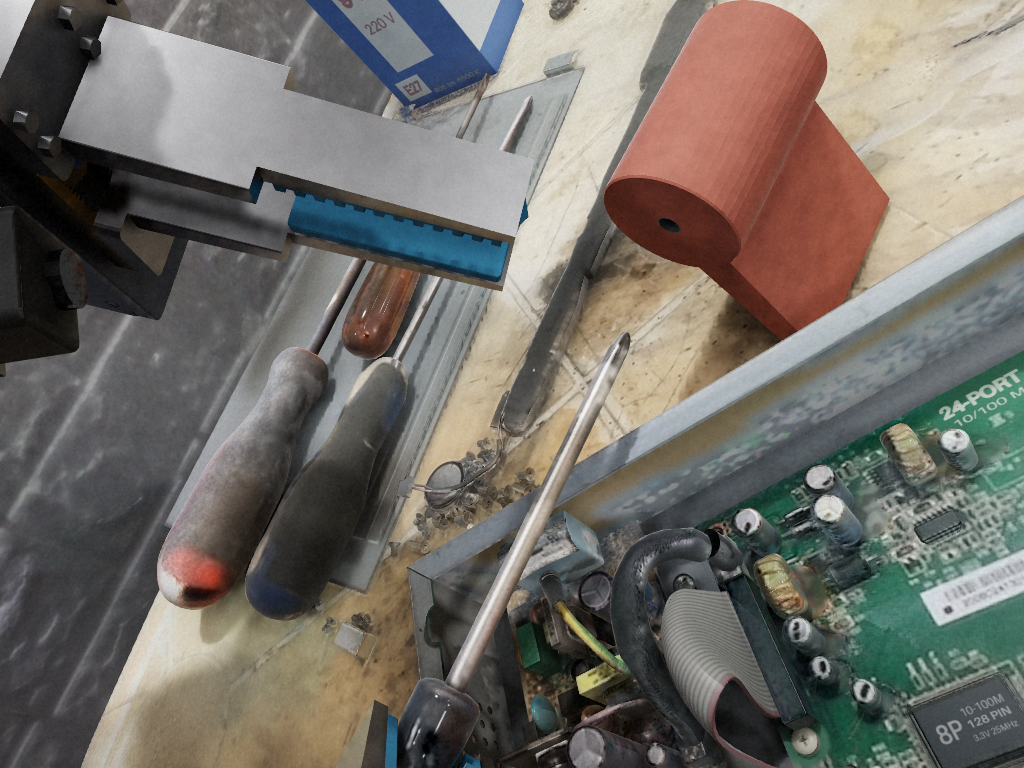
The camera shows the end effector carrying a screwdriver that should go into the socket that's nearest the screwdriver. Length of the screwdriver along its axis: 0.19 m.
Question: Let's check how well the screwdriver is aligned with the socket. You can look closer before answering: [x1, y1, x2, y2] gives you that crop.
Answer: [500, 200, 770, 470]
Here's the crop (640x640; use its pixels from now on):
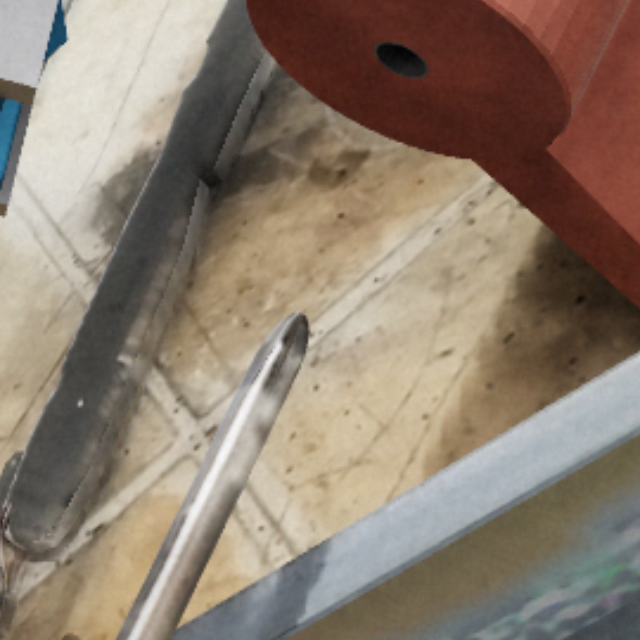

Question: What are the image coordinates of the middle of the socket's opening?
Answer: (401,60)

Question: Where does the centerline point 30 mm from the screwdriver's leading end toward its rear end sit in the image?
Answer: (187,547)

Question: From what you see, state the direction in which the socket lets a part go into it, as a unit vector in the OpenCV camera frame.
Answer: [0.47, -0.86, 0.21]

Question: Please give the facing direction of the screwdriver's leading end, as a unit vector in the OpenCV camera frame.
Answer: [0.45, -0.85, 0.27]

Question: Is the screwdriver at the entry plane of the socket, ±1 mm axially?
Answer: no

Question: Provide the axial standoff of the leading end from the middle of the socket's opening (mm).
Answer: 33.0 mm

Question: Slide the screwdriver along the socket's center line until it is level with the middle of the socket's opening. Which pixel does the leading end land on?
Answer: (426,71)

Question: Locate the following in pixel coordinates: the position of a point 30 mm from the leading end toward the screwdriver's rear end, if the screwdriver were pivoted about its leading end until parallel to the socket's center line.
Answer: (179,547)

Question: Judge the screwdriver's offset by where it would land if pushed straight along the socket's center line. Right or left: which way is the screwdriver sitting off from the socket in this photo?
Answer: right

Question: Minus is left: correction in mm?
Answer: -3.2 mm

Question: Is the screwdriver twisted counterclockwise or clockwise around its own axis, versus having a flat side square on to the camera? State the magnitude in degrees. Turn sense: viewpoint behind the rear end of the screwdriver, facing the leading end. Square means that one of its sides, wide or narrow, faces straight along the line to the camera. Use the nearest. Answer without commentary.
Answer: clockwise, 32 degrees

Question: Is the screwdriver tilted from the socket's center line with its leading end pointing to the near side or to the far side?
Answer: far side

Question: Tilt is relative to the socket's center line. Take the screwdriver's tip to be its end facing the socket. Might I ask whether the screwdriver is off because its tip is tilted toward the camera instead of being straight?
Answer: No

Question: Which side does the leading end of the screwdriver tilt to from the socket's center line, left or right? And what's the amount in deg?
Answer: left, 1 degree

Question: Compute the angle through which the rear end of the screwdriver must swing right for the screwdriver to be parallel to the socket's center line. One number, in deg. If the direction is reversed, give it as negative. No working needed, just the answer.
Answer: -1

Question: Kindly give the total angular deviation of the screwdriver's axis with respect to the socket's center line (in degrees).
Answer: 3 degrees
